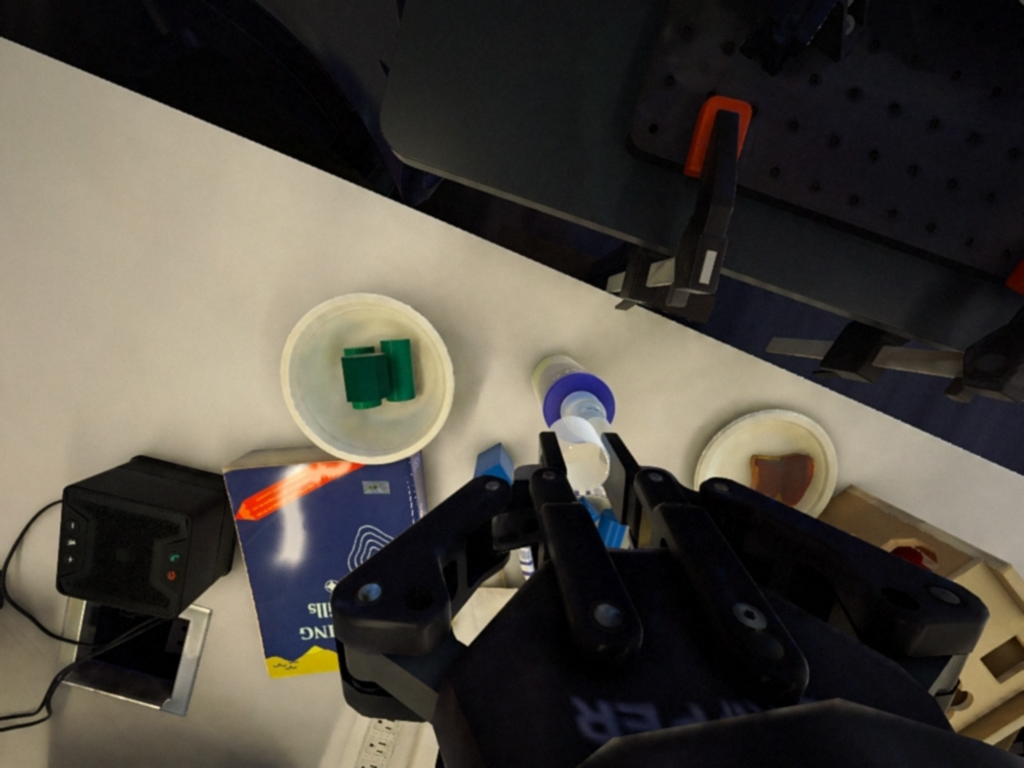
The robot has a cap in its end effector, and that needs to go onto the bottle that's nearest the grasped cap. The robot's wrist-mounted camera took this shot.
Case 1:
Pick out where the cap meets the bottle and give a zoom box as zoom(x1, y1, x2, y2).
zoom(480, 350, 630, 500)
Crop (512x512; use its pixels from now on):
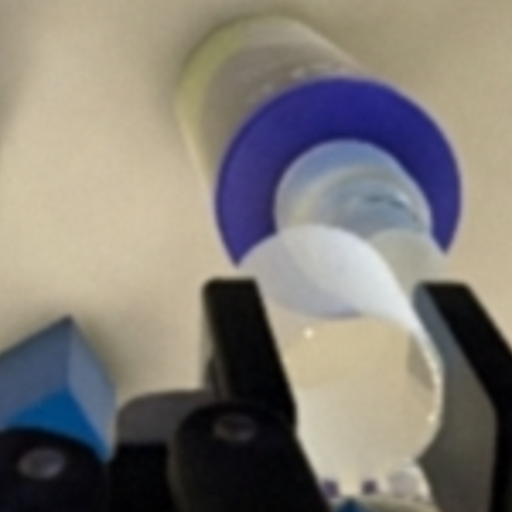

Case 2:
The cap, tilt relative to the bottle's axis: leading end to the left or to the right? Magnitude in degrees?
0°

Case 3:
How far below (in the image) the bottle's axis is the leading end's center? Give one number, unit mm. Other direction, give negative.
-6.5

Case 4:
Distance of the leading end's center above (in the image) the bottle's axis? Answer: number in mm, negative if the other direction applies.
+6.5

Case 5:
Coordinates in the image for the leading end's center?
(310, 310)

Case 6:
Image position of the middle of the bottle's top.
(397, 277)

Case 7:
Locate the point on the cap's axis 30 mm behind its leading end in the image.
(353, 394)

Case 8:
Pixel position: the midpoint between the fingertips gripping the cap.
(328, 344)

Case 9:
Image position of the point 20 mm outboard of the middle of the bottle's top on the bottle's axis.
(426, 317)

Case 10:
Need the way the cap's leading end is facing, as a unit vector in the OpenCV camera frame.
[-0.02, -0.18, 0.98]

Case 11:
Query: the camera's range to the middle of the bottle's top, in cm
22.7 cm

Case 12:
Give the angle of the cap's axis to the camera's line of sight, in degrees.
21°

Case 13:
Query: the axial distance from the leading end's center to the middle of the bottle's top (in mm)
35.8 mm

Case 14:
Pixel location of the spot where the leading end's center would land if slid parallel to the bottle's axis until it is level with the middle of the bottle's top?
(276, 240)

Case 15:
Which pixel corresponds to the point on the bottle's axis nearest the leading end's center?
(454, 354)

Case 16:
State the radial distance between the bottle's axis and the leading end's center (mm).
21.4 mm
